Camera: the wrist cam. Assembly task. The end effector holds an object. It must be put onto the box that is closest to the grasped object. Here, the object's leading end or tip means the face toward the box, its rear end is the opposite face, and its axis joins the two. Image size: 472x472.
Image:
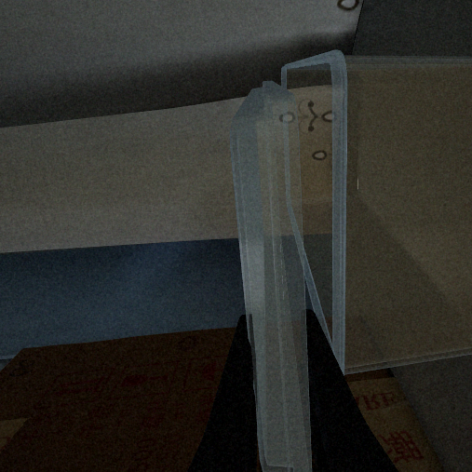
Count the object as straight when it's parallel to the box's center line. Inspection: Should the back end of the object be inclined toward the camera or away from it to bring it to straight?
The back end should be inclined 1.5° toward the camera.
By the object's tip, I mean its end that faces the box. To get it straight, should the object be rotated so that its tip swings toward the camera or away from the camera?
Away from the camera
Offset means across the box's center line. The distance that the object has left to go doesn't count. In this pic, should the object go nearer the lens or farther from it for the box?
Farther
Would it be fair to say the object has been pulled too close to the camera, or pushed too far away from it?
pulled
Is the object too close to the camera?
Yes.
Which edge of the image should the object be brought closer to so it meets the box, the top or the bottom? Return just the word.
top
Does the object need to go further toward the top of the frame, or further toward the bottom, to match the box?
Further toward the top
